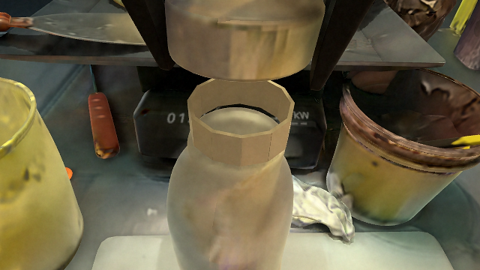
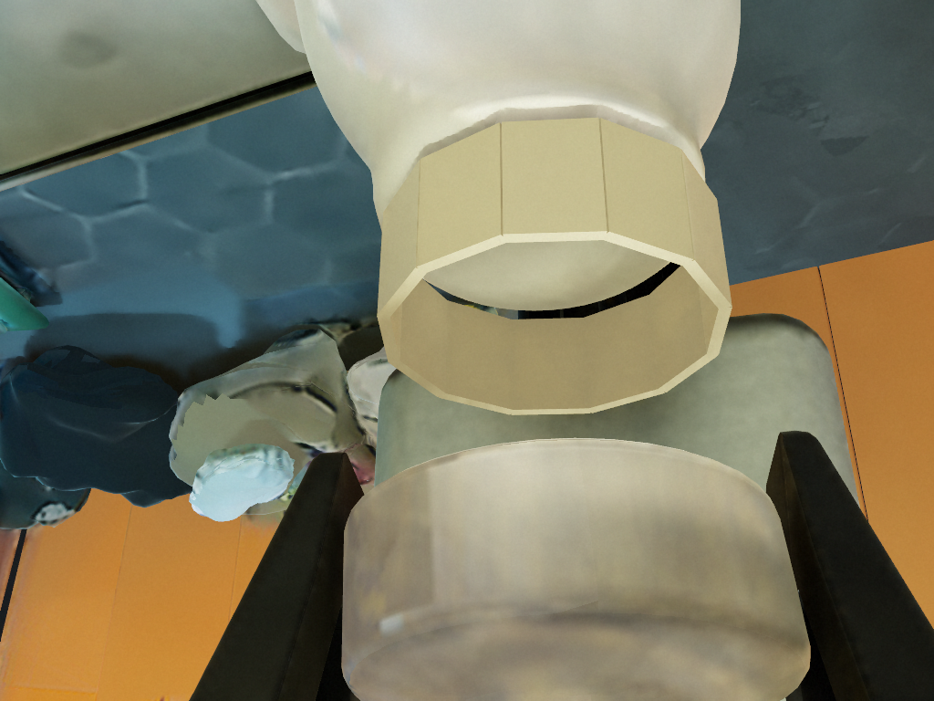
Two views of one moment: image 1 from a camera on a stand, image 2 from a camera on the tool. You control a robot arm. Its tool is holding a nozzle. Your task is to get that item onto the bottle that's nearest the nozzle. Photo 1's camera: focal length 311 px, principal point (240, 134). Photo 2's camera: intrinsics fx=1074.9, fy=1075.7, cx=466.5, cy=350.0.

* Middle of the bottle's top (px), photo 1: (241, 101)
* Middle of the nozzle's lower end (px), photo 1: (241, 50)
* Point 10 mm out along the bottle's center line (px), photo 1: (242, 78)
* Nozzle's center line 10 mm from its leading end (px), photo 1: (242, 18)
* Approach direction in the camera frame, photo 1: [-0.03, 0.74, 0.67]
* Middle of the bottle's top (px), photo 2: (552, 335)
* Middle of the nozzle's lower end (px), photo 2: (558, 526)
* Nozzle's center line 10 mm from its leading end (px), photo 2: (560, 622)
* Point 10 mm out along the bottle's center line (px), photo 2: (556, 415)
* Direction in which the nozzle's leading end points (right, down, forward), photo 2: [0.02, -0.85, 0.53]
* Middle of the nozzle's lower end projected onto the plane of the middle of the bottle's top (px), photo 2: (551, 348)
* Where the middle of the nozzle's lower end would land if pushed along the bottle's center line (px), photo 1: (239, 105)

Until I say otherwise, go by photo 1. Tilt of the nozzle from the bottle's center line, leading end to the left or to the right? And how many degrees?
1° right

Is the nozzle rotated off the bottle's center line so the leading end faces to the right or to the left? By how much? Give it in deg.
1° right

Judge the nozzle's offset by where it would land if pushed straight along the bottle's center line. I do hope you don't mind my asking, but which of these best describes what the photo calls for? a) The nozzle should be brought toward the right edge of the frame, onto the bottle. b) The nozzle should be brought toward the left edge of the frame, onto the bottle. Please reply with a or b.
a

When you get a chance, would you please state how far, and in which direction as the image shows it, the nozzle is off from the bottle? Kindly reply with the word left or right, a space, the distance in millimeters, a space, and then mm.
left 0.8 mm

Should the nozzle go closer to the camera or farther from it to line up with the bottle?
Farther

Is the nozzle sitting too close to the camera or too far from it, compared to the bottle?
Too close

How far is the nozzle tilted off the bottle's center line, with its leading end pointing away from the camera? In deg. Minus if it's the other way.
-1
